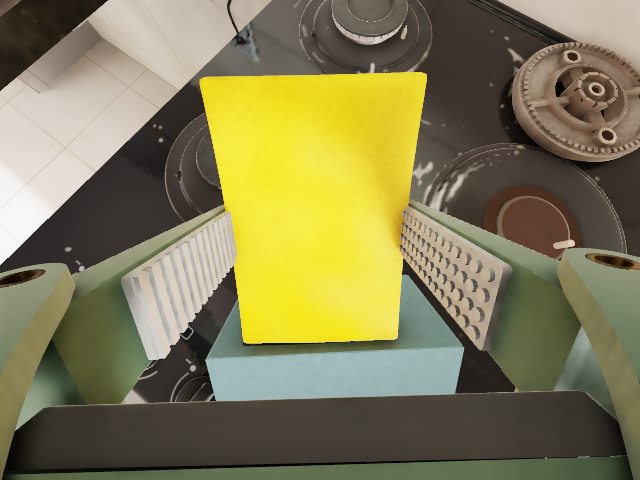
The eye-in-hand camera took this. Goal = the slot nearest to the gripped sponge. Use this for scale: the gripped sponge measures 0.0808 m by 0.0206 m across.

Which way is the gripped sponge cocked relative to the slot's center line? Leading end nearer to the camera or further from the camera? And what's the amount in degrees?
0°
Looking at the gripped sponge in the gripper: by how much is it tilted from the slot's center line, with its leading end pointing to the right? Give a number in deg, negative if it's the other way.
-1
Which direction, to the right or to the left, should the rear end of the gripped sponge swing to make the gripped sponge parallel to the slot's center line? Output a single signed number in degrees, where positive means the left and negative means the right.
1
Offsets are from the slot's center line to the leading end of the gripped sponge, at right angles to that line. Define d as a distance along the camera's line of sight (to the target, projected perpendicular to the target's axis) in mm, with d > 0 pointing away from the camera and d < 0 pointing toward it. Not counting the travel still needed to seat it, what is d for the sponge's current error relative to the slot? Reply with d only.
-5
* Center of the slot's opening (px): (320, 327)
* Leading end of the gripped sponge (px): (320, 330)
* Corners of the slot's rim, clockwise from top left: (252, 317), (387, 311), (400, 339), (240, 347)
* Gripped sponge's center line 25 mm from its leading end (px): (319, 291)
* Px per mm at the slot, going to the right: 1.7
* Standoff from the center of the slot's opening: 3 mm
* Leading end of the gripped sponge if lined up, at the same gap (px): (320, 323)
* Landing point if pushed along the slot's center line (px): (320, 334)
